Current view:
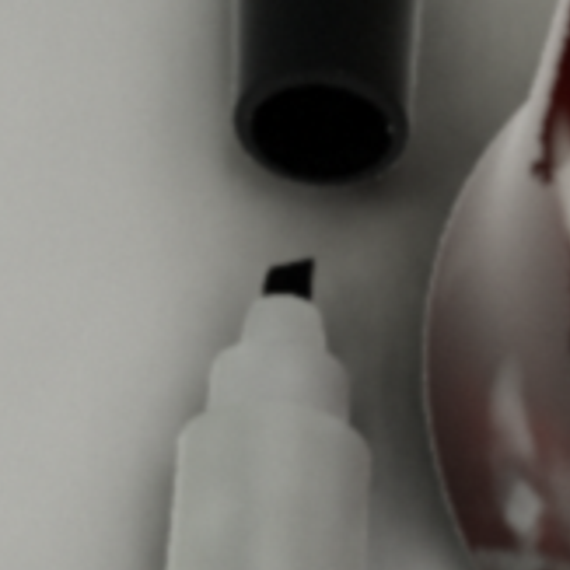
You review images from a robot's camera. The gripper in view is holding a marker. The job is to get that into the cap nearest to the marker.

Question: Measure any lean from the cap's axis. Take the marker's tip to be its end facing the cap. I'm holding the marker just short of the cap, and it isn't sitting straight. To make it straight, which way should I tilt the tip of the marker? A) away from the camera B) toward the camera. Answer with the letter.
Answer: B
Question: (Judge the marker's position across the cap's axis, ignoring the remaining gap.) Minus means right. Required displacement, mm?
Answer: -2 mm
